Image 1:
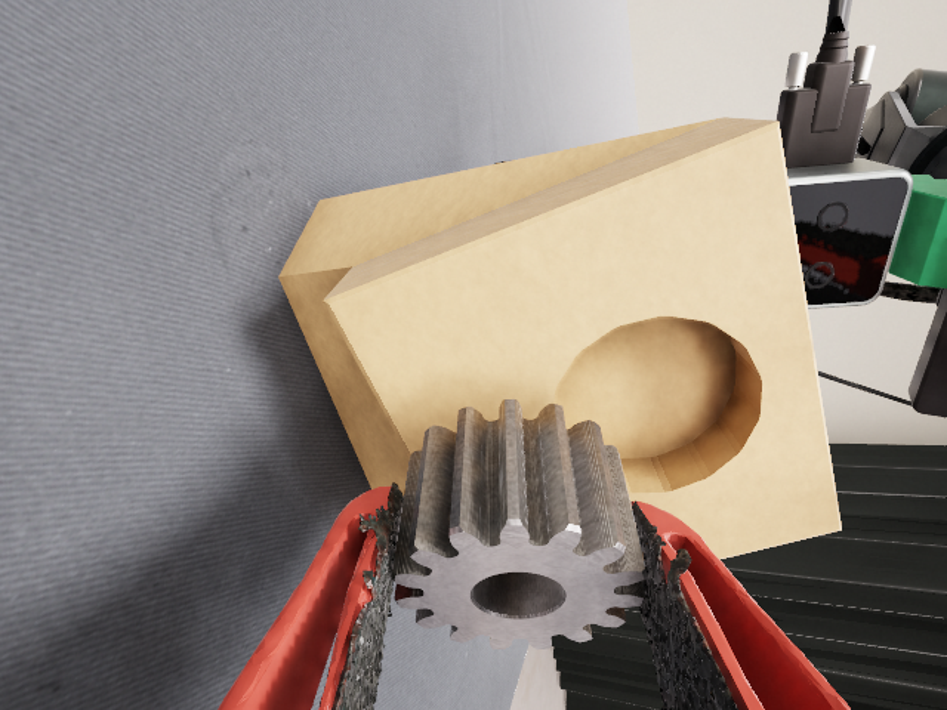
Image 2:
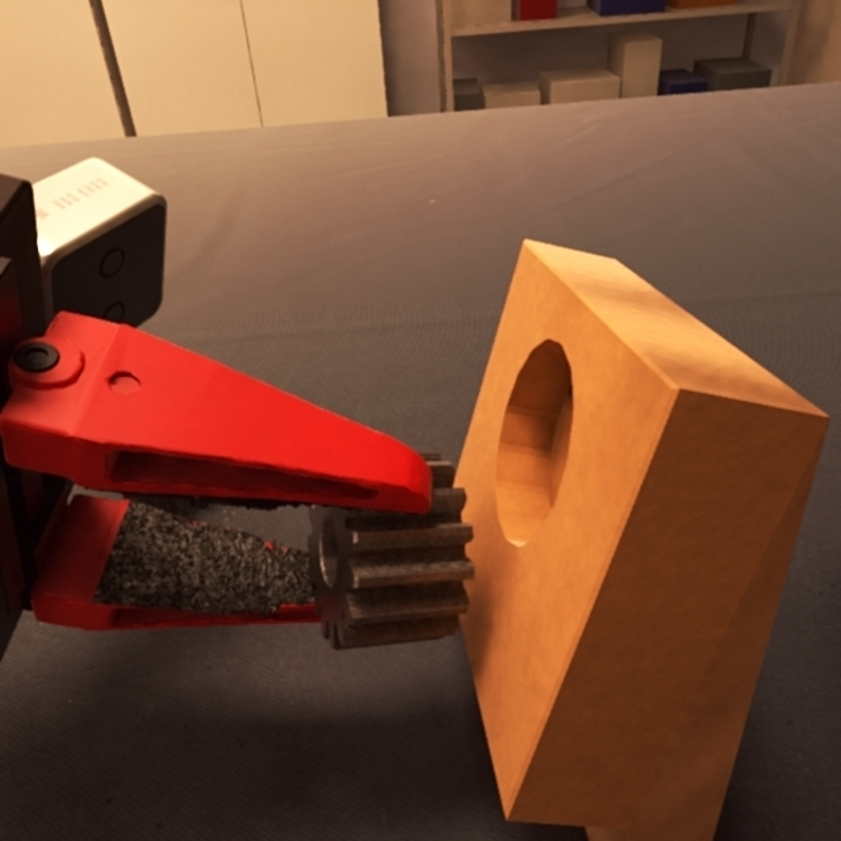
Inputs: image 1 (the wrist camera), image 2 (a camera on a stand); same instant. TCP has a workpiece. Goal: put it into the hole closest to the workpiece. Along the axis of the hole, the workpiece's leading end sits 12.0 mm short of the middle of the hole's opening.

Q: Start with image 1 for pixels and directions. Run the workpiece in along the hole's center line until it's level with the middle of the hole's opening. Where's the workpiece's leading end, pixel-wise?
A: (512, 438)
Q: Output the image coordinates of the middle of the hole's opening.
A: (655, 412)
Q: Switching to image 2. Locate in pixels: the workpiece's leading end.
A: (437, 543)
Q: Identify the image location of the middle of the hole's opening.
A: (530, 441)
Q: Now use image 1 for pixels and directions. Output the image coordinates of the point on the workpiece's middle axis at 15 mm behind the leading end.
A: (515, 539)
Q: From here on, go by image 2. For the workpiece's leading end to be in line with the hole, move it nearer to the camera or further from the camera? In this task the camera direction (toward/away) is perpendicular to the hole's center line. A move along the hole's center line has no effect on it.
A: Nearer
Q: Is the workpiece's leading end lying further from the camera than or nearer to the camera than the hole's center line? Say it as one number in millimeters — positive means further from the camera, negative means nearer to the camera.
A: 18.4
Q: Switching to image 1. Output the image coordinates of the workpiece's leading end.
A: (513, 472)
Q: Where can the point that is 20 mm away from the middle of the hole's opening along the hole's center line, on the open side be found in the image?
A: (684, 470)
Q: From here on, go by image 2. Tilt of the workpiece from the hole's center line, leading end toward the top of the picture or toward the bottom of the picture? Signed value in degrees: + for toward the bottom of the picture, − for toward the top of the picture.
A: -10
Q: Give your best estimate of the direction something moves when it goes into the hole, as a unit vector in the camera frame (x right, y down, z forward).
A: [0.97, 0.17, 0.19]
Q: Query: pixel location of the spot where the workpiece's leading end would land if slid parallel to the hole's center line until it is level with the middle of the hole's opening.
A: (487, 550)
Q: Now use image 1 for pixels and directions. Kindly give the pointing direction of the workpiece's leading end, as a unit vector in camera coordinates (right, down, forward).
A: [0.03, -0.63, 0.78]
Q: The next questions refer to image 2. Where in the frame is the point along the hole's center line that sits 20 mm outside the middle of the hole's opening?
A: (438, 425)
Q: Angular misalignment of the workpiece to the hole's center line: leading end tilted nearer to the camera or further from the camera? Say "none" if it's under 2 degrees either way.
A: Further
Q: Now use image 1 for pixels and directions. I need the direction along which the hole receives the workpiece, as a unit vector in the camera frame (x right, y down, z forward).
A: [0.04, -0.43, 0.90]
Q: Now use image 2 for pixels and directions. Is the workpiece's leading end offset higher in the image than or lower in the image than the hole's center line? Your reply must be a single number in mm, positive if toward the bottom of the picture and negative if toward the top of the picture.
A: 25.1
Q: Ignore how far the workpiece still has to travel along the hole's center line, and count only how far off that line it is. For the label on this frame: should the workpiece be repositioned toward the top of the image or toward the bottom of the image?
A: Top
